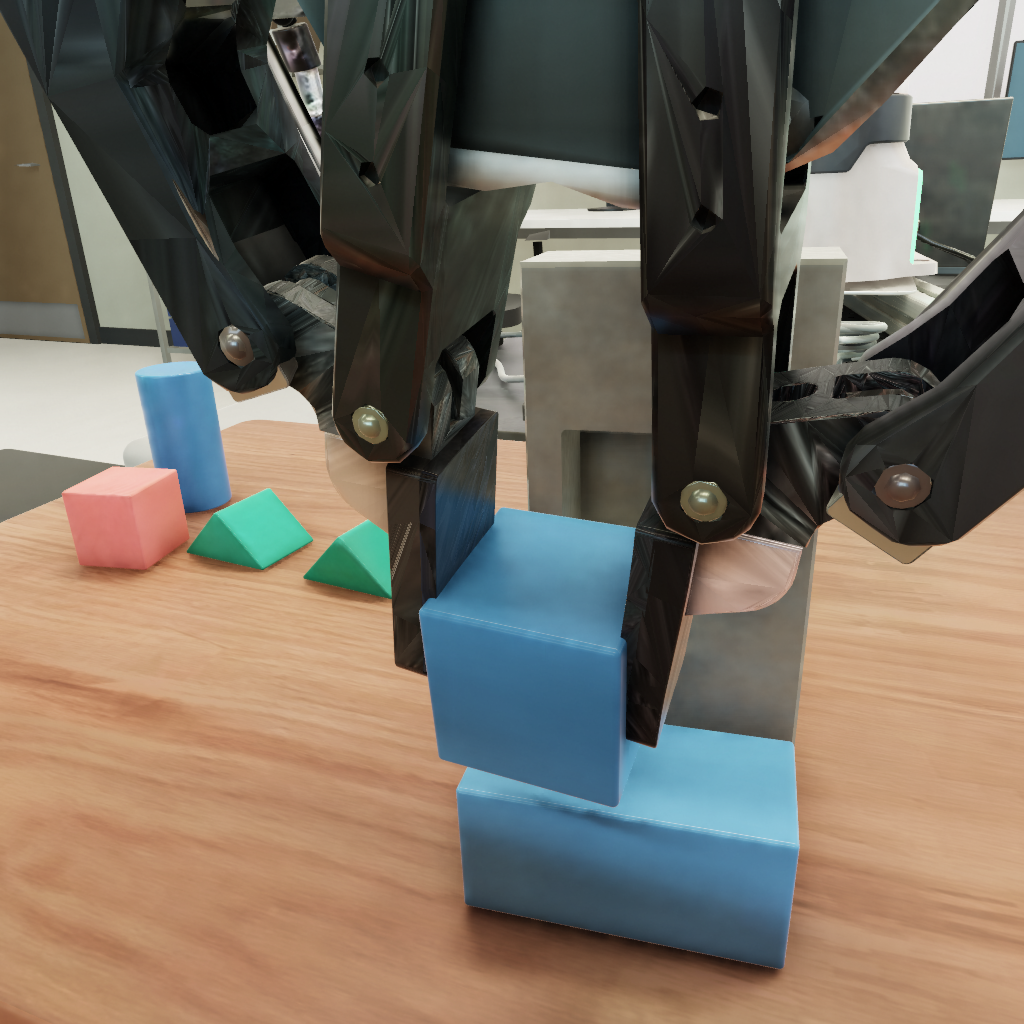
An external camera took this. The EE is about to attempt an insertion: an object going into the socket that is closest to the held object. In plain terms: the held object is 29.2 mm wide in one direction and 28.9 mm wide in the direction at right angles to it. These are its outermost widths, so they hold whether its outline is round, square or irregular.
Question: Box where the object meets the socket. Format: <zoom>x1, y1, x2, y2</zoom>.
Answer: <zoom>250, 320, 770, 840</zoom>
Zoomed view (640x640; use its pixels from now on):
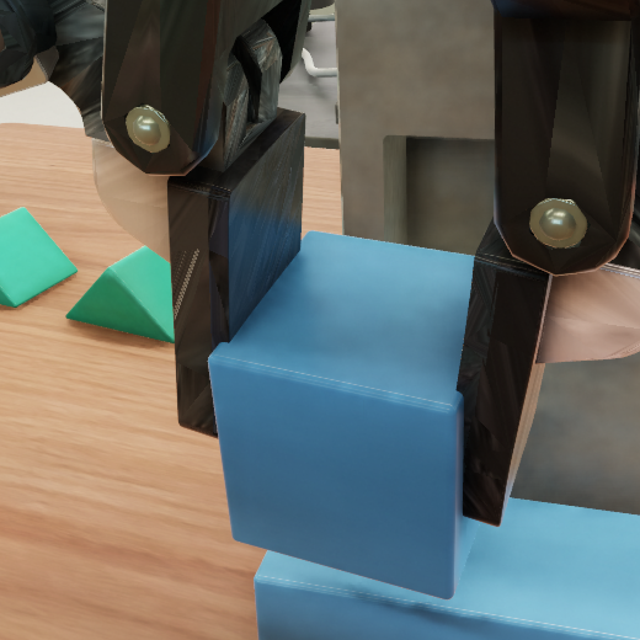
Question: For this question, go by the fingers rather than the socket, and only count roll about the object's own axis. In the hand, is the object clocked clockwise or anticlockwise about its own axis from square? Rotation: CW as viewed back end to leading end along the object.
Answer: anticlockwise
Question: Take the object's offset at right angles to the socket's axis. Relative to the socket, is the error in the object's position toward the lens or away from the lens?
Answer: Away from the lens
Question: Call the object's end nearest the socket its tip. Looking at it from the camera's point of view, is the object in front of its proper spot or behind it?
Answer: behind
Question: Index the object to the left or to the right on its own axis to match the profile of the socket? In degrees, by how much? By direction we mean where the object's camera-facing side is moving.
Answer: left, 2°
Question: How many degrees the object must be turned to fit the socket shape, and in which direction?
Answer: 2° counterclockwise
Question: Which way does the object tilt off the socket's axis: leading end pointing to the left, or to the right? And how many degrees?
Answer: right, 3°
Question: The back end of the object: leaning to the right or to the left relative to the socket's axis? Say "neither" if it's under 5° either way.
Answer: neither
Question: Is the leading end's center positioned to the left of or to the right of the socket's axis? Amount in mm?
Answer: left, 4.4 mm
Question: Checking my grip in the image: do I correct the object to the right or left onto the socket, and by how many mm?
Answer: Right, 4.4 mm
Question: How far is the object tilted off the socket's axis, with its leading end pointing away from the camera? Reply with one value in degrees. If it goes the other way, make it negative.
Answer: -10
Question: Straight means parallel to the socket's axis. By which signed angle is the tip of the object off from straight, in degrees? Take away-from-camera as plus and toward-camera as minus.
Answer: -10°
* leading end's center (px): [411, 334]
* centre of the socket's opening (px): [483, 237]
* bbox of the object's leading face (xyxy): [307, 226, 522, 438]
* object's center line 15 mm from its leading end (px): [374, 402]
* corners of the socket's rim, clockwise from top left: [382, 134], [595, 144], [583, 339], [385, 320]
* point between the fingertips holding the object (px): [359, 427]
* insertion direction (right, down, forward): [0.28, -0.37, 0.88]
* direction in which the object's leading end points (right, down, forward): [0.38, -0.49, 0.79]
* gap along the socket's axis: 35.8 mm
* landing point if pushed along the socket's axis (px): [455, 236]
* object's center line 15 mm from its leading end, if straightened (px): [386, 389]
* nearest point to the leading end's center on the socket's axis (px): [445, 336]
